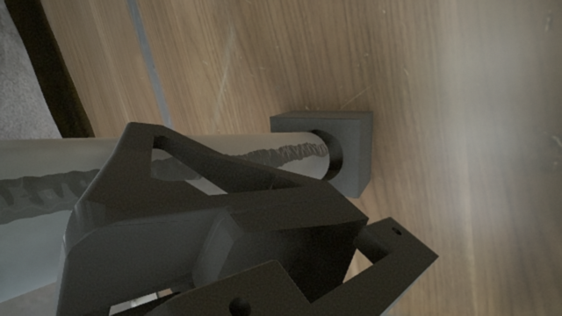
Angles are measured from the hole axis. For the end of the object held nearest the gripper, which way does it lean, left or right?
left
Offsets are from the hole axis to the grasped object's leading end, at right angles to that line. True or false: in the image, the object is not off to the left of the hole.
False
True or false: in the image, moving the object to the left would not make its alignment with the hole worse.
False
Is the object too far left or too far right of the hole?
left
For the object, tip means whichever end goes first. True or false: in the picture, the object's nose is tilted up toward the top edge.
False
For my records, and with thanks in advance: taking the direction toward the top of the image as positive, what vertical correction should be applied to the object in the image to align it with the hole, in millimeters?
+2 mm
